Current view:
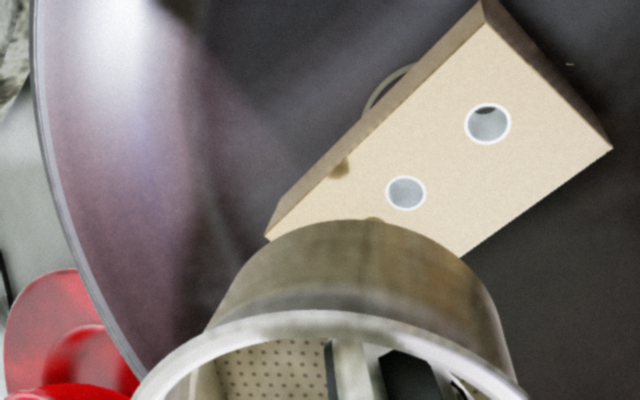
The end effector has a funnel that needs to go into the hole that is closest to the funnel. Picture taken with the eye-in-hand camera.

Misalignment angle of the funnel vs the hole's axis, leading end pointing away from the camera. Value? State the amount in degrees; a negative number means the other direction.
10

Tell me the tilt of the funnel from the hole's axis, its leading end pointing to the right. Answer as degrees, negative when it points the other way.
-2

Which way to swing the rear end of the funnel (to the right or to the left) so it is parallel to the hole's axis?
left

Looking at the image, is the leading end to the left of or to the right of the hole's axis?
left

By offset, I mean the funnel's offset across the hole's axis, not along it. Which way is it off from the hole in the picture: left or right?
Left

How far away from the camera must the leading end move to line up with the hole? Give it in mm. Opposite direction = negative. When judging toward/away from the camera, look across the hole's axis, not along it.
-6

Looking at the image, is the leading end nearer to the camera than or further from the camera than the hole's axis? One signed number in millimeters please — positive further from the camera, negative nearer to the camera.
6
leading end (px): (372, 231)
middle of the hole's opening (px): (405, 193)
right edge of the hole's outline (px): (423, 196)
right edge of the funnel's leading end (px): (389, 234)
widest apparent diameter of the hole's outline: 35 px
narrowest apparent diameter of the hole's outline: 30 px
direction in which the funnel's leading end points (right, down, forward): [0.14, -0.38, 0.91]
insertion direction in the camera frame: [0.19, -0.52, 0.83]
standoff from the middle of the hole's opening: 15 mm
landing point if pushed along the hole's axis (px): (378, 206)
